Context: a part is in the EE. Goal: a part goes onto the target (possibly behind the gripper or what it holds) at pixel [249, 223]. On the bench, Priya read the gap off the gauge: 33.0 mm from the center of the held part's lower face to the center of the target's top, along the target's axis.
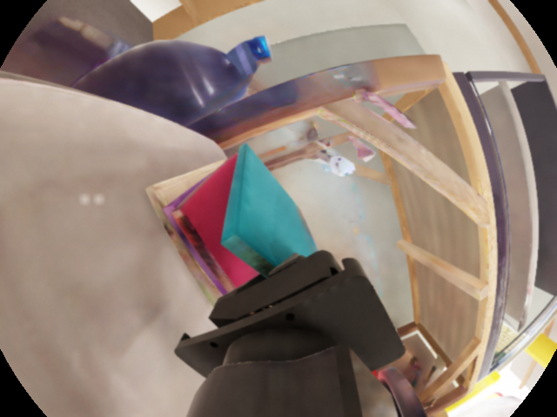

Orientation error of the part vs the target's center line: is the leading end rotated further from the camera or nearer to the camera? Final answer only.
Further
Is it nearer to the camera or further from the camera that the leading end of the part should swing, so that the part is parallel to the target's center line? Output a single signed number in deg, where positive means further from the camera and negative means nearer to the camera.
-5
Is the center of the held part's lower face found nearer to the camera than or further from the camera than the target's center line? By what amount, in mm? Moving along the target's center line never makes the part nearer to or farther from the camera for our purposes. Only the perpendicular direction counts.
Hard to tell from this view: probably between 9.0 mm nearer and 9.0 mm further. I'd look again from closer, or from another side.
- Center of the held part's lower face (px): [278, 222]
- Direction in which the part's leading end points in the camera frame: [-0.82, 0.53, 0.20]
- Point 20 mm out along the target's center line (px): [265, 218]
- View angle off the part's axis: 76 degrees
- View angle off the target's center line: 74 degrees
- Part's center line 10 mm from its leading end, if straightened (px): [286, 219]
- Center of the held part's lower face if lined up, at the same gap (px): [276, 214]
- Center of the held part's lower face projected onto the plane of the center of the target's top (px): [251, 231]
